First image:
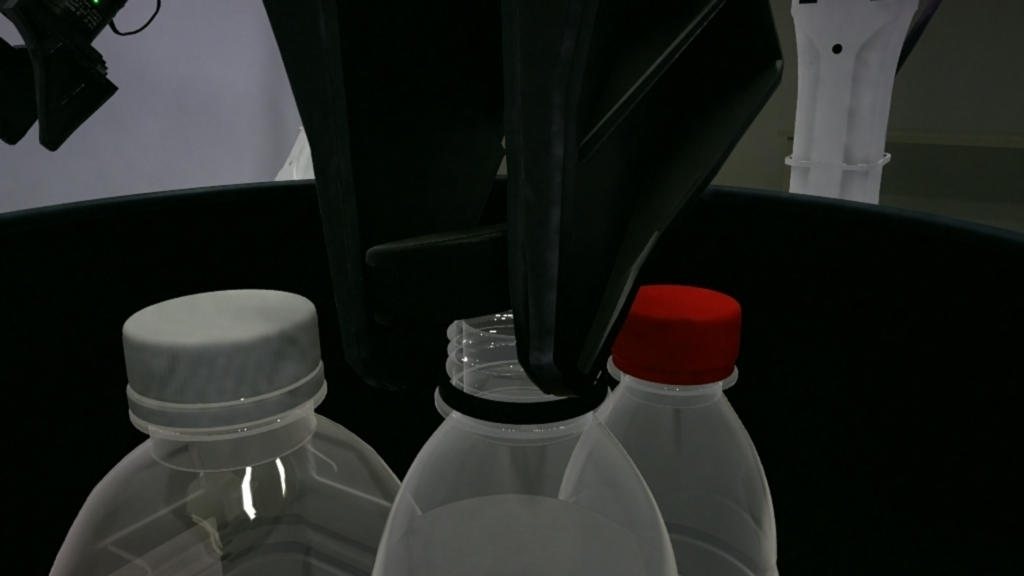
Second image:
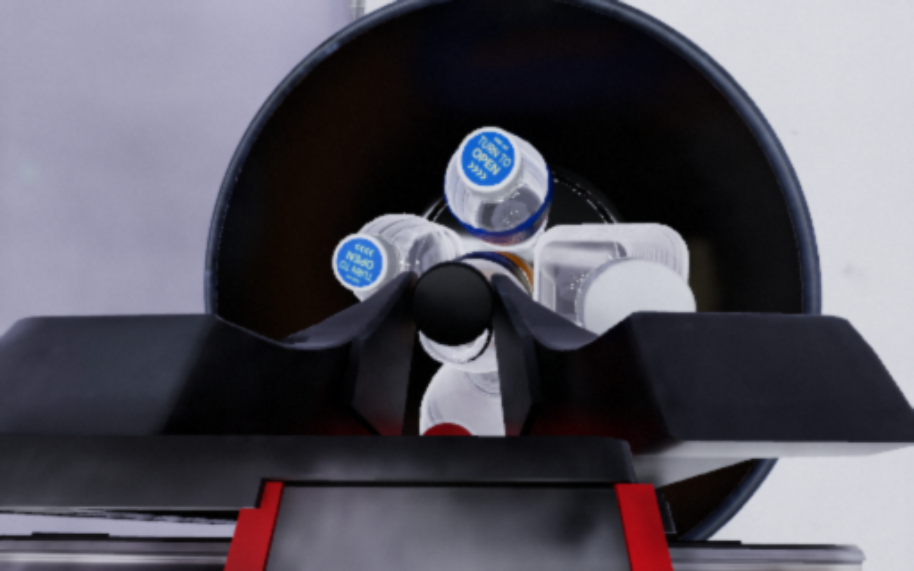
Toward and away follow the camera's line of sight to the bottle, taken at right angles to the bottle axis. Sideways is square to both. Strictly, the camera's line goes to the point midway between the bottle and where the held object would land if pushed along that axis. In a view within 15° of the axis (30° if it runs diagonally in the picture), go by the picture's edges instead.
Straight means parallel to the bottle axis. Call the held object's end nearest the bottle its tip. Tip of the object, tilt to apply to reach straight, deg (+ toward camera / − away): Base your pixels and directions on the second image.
9°
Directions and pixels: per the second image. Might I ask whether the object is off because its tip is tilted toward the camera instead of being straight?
No
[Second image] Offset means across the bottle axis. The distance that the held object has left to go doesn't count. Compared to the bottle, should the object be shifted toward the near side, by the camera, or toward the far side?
Toward the far side, 9 mm.
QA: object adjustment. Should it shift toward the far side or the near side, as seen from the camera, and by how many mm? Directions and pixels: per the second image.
Far side, 9 mm
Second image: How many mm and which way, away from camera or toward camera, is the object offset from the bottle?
9 mm toward the camera.
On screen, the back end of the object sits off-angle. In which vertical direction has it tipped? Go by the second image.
Down
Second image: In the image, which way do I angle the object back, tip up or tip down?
Tip down
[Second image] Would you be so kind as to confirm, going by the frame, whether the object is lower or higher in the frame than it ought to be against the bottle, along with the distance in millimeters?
Higher, 10 mm
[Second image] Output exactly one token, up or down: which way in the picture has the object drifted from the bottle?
up
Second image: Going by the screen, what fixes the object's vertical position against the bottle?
Bring it lower
